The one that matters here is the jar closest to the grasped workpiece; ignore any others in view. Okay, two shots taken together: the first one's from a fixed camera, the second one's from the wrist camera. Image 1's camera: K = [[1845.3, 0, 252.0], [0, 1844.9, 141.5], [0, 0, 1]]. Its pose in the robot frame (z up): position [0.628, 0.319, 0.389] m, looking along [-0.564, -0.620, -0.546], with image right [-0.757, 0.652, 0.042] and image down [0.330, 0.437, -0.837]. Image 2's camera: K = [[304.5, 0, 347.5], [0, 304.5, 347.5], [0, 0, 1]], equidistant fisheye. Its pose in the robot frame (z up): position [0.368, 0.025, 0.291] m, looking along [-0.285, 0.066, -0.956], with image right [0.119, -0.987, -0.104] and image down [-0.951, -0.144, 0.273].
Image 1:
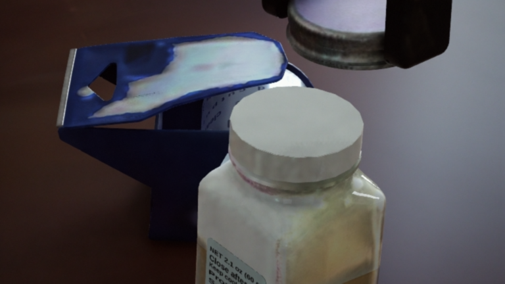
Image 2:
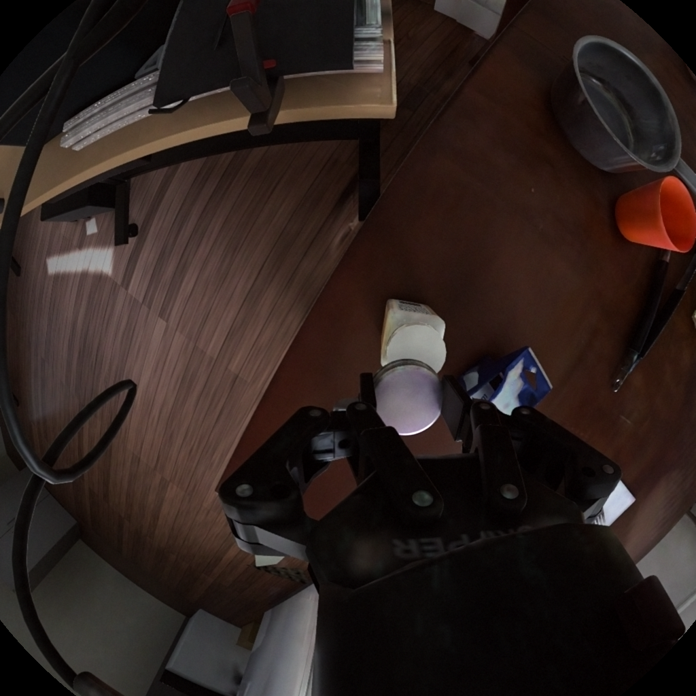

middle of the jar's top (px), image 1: (296,120)
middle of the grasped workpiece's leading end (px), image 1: (364,33)
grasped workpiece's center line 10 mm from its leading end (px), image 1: (363,2)
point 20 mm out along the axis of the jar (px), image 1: (300,61)
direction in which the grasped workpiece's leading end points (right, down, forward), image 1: [0.05, 0.85, 0.52]
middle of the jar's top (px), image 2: (416,354)
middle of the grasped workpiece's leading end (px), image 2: (404,395)
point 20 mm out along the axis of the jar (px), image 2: (420,364)
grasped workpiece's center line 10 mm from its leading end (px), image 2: (407,401)
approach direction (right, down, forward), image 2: [0.10, -0.27, 0.96]
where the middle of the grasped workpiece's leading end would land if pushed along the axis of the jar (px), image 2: (402,378)
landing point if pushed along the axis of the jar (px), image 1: (357,110)

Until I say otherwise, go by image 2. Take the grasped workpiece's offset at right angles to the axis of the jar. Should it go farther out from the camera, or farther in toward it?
Farther in toward the camera, 13.6 mm.

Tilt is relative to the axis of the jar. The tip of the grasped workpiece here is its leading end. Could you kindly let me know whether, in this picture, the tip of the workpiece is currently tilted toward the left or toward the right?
The tip is tilted toward the left.

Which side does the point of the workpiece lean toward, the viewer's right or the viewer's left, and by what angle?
The viewer's left, 6°

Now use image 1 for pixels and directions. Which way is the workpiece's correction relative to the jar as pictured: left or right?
Left
